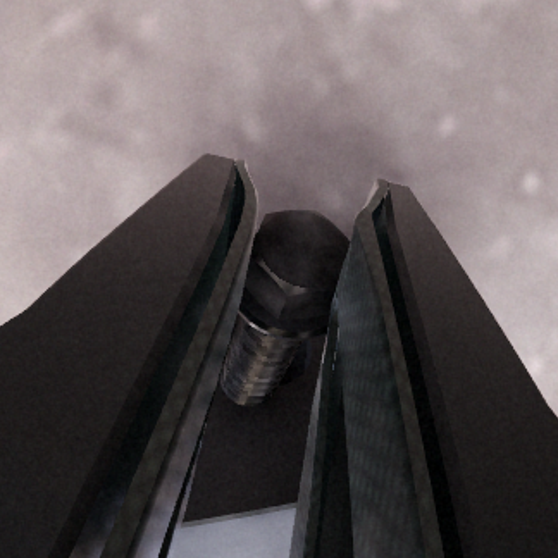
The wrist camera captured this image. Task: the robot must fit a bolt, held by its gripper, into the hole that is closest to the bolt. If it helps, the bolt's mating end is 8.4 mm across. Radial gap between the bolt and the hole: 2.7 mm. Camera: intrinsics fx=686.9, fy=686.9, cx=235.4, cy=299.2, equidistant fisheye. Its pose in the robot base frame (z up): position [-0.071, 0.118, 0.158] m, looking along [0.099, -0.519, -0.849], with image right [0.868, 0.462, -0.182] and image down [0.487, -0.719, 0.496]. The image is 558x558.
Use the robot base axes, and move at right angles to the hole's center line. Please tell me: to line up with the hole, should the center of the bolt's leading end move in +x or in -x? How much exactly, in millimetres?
0 mm
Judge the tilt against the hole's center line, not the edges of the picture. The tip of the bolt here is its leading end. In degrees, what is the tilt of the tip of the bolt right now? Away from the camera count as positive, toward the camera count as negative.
+10.7°
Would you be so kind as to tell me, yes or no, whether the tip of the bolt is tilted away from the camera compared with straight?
Yes
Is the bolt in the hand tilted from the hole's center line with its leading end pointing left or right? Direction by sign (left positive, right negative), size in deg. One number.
10.2
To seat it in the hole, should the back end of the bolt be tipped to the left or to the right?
left
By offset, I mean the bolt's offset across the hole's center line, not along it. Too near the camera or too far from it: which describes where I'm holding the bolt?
Too near the camera.
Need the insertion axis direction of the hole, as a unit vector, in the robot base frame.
[0.41, -0.86, -0.31]
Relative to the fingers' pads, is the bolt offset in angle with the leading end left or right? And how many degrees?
Left, 4.1°
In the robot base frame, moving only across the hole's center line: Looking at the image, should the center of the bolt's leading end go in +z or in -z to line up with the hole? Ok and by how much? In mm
-z, 7 mm
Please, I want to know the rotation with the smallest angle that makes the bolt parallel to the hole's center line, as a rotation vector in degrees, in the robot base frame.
[-6, -7, 11]
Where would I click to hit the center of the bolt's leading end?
[248, 379]
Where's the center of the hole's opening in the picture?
[266, 349]
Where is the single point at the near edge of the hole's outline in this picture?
[266, 387]
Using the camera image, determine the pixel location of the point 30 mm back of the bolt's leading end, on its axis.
[295, 269]
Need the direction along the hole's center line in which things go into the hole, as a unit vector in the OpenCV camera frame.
[0.02, 0.66, 0.75]
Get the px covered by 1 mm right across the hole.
6.5
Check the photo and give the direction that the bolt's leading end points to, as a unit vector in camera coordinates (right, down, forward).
[-0.15, 0.50, 0.85]
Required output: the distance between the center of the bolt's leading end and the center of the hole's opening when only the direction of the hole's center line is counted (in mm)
2 mm
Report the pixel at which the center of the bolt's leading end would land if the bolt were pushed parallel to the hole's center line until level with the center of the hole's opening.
[248, 386]
